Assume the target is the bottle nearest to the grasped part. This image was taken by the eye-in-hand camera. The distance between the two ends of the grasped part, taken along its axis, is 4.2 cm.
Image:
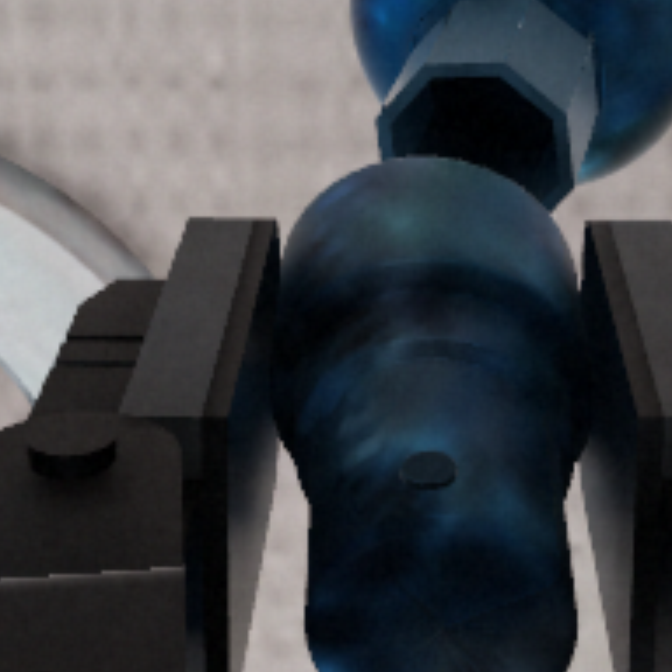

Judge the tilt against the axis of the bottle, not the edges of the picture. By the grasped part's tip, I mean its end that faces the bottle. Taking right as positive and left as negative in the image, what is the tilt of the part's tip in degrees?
-11°
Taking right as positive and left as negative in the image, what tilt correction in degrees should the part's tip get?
11°
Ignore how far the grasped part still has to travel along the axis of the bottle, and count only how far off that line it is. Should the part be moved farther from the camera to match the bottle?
No
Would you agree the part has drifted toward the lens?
No
